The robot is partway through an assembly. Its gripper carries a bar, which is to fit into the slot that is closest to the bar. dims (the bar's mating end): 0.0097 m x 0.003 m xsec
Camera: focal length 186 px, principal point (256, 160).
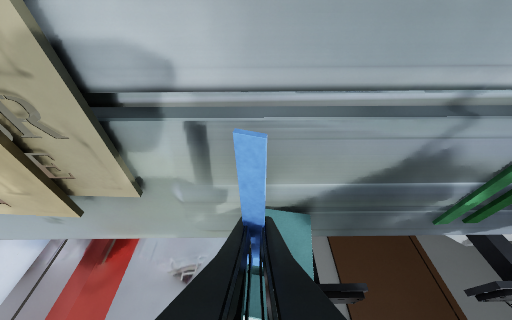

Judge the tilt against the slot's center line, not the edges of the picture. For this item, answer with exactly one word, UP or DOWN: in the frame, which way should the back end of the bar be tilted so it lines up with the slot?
DOWN
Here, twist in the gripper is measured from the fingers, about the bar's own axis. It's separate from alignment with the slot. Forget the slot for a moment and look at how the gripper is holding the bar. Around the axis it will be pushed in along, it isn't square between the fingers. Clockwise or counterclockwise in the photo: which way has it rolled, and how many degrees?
clockwise, 9.1 degrees
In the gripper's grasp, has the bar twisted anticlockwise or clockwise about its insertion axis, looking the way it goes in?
Clockwise
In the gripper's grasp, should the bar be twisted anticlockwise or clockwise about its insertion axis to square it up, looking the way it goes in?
Anticlockwise
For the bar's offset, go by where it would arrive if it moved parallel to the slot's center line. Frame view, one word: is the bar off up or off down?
up
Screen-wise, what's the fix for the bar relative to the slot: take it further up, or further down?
Take it further down on the screen.
